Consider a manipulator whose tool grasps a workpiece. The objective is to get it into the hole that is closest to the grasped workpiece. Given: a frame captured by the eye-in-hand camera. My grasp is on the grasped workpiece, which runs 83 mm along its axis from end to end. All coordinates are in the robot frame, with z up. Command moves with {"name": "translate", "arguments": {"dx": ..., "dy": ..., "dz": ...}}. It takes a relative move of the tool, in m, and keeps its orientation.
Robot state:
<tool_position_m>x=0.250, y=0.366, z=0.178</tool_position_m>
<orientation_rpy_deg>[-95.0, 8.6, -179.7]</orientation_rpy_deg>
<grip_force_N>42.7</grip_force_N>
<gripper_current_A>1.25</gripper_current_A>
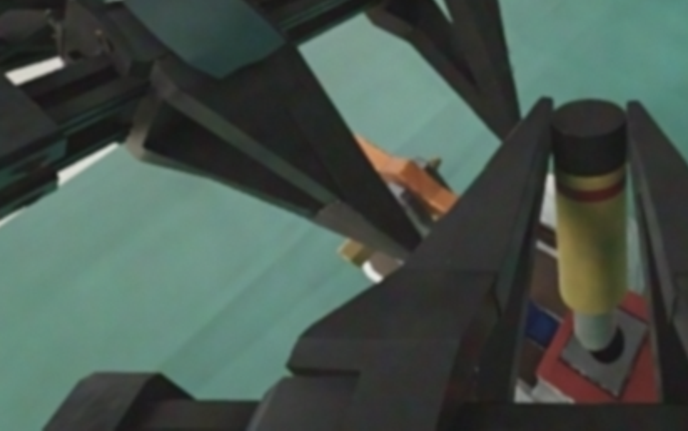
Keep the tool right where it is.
{"name": "translate", "arguments": {"dx": 0.000, "dy": 0.000, "dz": 0.000}}
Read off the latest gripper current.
1.25 A
